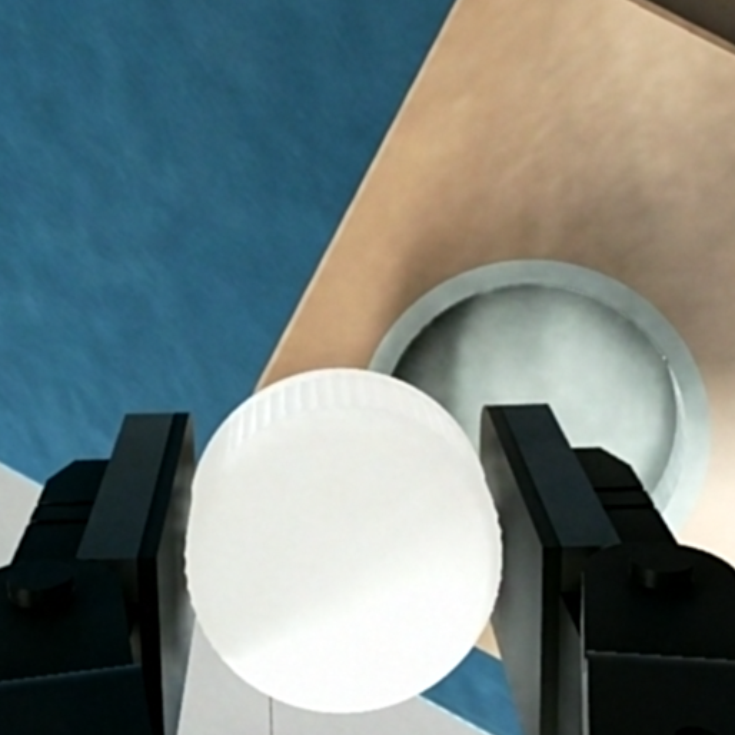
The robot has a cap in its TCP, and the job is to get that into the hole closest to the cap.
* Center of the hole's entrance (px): [531, 433]
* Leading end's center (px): [339, 515]
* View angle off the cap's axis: 18.1°
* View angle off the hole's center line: 15.4°
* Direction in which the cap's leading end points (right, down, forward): [-0.05, -0.10, 0.99]

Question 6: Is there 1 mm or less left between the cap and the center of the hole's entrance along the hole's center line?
No
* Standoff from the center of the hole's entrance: 25 mm
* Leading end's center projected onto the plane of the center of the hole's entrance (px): [359, 450]

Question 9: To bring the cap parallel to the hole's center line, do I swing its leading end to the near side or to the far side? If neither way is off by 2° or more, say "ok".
ok

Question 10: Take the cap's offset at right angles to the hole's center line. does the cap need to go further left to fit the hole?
no

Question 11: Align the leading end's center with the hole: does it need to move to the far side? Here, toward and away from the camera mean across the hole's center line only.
No

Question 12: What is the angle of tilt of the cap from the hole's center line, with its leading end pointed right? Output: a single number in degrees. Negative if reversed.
-7.9

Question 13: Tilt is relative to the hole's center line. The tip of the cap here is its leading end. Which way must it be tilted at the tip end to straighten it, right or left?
right
